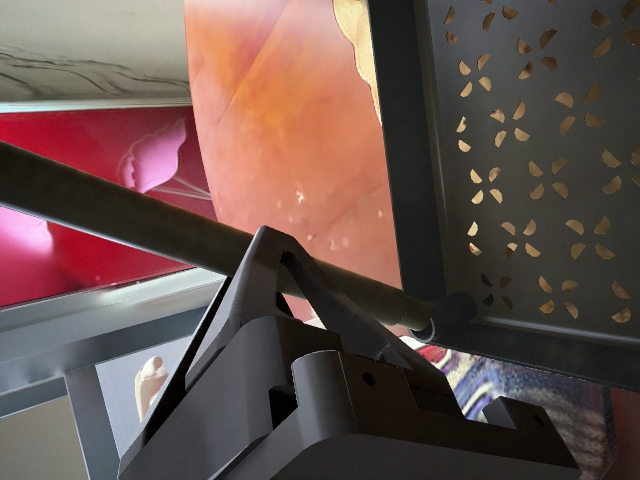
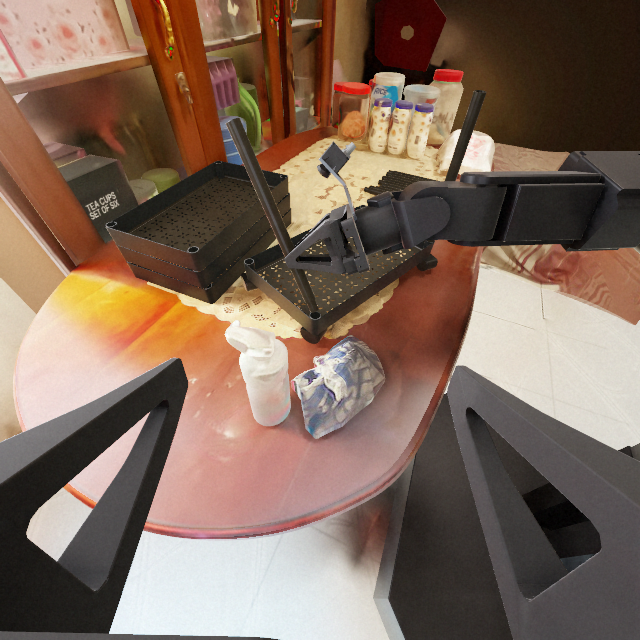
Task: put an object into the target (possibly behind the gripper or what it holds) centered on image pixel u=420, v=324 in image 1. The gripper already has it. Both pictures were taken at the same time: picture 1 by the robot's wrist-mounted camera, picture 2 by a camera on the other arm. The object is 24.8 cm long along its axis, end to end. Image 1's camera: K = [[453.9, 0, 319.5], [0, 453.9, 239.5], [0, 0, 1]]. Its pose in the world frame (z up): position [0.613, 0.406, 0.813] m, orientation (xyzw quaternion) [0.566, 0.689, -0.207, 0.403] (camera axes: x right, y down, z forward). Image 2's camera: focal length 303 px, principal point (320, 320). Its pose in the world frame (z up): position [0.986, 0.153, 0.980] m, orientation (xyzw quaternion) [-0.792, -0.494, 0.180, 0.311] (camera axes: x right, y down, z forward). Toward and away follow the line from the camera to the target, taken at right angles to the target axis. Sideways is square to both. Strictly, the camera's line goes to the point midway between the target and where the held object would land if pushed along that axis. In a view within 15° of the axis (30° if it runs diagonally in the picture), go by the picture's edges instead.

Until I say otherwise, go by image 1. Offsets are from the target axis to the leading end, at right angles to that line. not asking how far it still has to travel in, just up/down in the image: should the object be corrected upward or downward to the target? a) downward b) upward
a

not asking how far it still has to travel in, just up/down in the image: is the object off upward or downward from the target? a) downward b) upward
b

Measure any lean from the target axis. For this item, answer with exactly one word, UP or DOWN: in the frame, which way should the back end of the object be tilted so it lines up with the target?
DOWN

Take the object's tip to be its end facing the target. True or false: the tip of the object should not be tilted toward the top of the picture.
False

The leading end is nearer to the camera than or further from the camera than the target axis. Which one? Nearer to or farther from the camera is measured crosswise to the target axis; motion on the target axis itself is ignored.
Nearer

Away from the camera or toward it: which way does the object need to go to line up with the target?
away
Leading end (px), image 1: (420, 316)
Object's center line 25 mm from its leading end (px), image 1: (380, 302)
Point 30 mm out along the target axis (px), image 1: (374, 344)
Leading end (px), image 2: (314, 310)
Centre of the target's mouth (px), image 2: (315, 315)
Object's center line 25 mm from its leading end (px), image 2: (308, 295)
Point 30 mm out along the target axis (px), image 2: (315, 300)
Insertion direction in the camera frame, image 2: [-0.02, 0.67, 0.74]
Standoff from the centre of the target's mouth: 4 mm
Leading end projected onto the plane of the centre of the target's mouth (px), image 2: (314, 311)
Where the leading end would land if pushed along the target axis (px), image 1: (425, 314)

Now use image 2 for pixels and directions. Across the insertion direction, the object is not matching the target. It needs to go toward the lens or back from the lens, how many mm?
Toward the lens, 7 mm.

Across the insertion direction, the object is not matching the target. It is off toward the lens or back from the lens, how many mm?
Back from the lens, 7 mm.
